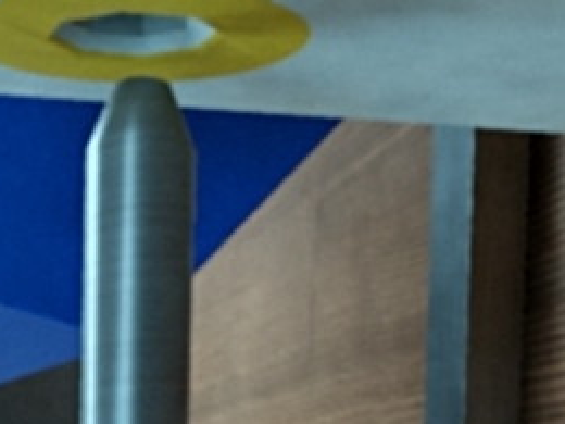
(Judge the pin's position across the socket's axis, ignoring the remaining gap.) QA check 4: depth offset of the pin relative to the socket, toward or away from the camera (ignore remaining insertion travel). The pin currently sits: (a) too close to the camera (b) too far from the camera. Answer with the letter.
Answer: a
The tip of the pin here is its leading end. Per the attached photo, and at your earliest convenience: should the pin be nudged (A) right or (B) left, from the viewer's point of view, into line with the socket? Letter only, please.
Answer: B
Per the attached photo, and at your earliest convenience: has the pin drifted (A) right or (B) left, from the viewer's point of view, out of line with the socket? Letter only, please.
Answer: A
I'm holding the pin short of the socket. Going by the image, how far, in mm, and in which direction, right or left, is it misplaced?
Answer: 1 mm, right
